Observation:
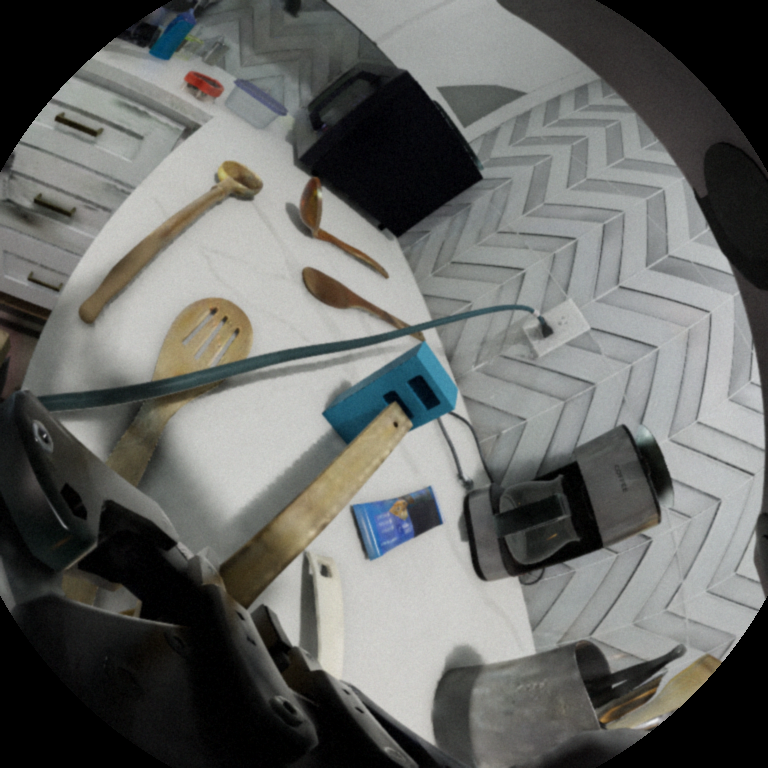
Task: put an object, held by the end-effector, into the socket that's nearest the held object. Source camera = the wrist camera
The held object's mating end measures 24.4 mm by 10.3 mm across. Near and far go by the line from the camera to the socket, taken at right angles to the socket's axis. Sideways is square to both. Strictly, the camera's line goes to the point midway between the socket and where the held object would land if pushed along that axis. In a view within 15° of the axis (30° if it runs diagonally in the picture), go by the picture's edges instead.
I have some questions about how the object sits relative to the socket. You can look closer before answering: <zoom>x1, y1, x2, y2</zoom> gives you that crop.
<zoom>350, 380, 480, 510</zoom>
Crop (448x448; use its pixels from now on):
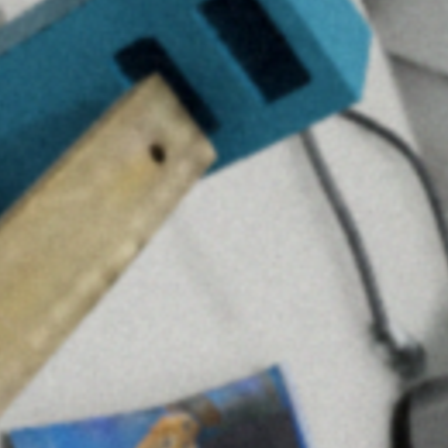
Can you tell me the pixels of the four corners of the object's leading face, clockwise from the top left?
(130, 87), (158, 69), (220, 153), (191, 169)
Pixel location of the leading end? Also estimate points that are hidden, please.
(175, 120)
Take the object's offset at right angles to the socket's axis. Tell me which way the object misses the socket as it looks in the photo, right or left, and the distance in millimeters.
Right, 5 millimeters
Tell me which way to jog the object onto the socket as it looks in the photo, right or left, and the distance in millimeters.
Left, 5 millimeters
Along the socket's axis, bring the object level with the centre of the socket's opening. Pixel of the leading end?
(181, 106)
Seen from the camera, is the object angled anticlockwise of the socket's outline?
Yes
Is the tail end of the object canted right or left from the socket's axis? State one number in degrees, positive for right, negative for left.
-11
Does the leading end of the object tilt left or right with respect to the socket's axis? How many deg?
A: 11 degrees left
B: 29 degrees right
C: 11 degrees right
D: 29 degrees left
C
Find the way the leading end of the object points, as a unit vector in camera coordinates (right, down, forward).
[0.46, -0.36, 0.81]
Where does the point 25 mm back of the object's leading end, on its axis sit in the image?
(125, 172)
